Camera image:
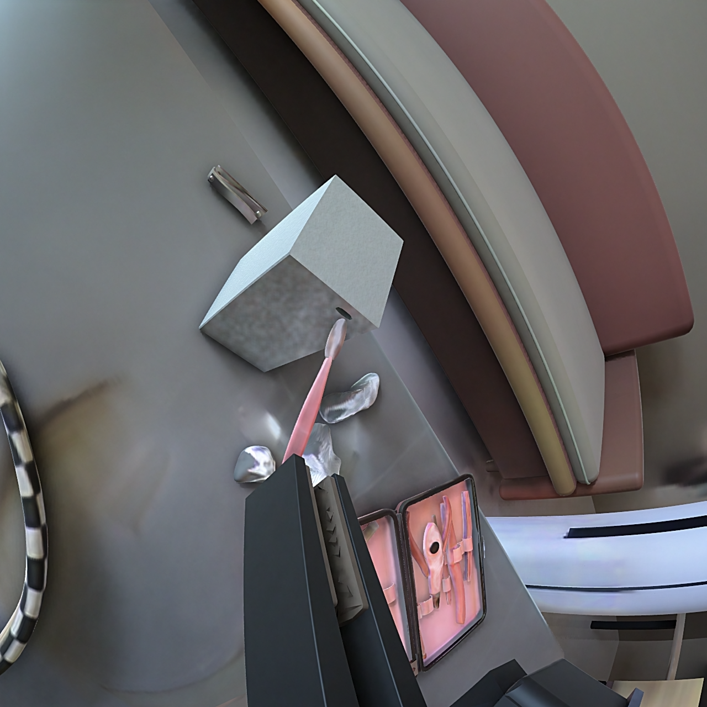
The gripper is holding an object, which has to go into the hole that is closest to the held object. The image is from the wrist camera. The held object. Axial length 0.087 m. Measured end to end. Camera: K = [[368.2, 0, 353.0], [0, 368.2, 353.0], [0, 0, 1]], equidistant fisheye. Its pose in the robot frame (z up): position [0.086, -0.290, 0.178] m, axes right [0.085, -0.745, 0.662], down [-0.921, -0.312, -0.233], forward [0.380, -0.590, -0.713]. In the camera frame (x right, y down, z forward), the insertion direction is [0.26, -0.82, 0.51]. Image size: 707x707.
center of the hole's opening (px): (344, 313)
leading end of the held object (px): (343, 319)
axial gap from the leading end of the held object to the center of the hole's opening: 1.3 mm
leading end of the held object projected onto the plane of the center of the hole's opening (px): (344, 317)
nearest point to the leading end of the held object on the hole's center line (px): (343, 316)
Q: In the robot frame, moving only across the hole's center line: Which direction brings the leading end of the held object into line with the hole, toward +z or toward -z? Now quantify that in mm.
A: +z, 1.6 mm
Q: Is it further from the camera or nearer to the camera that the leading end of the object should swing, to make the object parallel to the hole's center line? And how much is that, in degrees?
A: further, 11 deg
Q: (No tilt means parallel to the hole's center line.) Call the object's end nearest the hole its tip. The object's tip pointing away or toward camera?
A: toward
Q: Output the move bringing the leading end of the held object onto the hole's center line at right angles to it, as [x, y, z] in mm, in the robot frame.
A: [0.4, 1.4, 1.6]
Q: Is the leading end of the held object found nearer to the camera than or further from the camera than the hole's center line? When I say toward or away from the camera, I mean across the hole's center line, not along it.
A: further
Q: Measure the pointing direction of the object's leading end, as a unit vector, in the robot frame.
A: [0.97, -0.15, 0.16]
